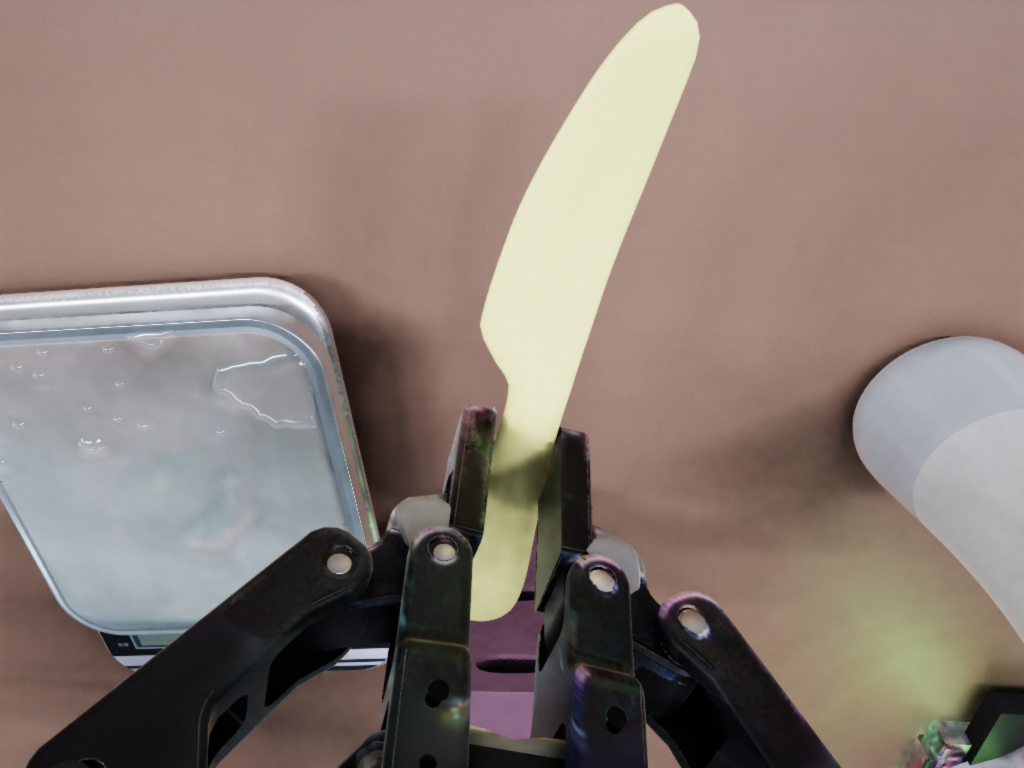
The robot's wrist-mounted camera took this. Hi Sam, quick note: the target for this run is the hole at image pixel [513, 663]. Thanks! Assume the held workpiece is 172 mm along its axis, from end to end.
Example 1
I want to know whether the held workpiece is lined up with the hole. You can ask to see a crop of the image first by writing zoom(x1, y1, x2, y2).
zoom(180, 328, 620, 768)
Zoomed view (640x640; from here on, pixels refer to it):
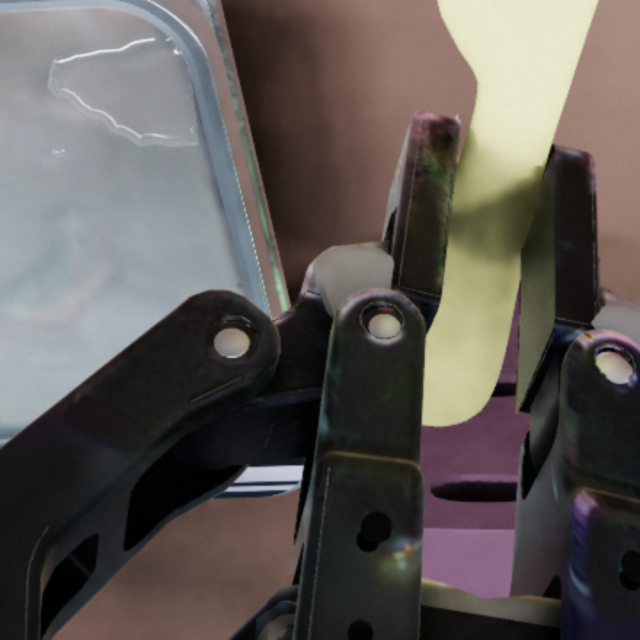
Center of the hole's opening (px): (485, 488)
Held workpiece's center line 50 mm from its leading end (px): (473, 267)
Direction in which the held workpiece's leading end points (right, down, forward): [-0.21, 0.75, 0.63]
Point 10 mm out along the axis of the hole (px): (484, 456)
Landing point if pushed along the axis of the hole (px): (427, 488)
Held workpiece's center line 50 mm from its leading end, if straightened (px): (416, 229)

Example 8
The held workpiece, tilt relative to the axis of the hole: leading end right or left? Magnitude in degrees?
Left, 12°

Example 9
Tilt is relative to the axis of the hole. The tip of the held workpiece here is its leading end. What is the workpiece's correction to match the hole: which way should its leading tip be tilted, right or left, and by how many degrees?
Right, 12 degrees

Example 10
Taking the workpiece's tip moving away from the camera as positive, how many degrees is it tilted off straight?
10°

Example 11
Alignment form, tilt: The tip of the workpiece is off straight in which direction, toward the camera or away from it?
The tip is off straight by 10° away from the camera.
